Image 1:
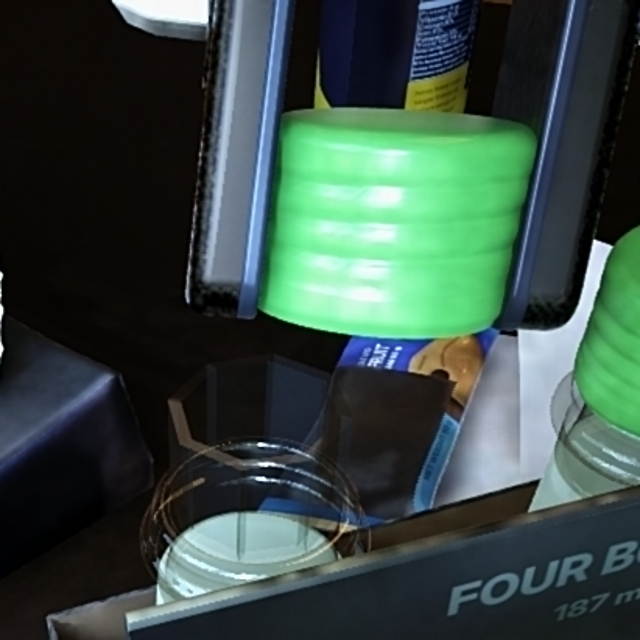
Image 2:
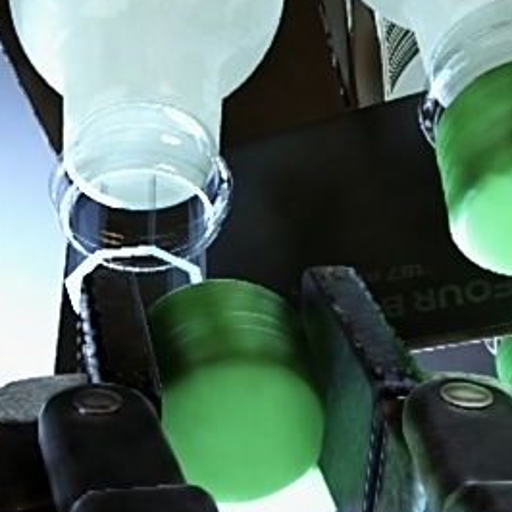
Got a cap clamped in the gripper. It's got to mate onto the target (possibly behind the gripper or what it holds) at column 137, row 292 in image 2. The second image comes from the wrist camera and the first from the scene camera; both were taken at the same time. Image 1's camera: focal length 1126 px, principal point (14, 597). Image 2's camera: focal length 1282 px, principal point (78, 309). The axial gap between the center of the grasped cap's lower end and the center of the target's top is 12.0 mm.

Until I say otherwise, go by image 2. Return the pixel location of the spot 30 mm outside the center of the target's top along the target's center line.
(132, 472)
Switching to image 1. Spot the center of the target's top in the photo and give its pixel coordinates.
(258, 409)
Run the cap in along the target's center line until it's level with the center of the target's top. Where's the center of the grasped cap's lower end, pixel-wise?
(357, 398)
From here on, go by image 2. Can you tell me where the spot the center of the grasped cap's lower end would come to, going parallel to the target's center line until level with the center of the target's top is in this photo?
(213, 287)
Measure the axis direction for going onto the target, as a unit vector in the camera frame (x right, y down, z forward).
[0.05, -0.78, 0.62]
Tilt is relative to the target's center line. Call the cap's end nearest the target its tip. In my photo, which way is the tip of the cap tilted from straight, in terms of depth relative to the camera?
Away from the camera
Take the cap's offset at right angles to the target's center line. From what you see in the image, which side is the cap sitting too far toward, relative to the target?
The right
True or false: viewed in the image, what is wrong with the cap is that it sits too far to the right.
True
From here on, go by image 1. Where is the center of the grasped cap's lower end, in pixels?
(370, 305)
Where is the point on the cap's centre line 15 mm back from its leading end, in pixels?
(397, 150)
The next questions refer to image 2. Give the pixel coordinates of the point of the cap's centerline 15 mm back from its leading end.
(231, 420)
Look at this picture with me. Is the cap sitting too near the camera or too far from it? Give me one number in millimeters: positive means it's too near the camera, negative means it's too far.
+1.0 mm
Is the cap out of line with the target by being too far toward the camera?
Yes
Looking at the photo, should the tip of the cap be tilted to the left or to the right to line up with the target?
To the right.
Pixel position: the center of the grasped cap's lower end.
(214, 355)
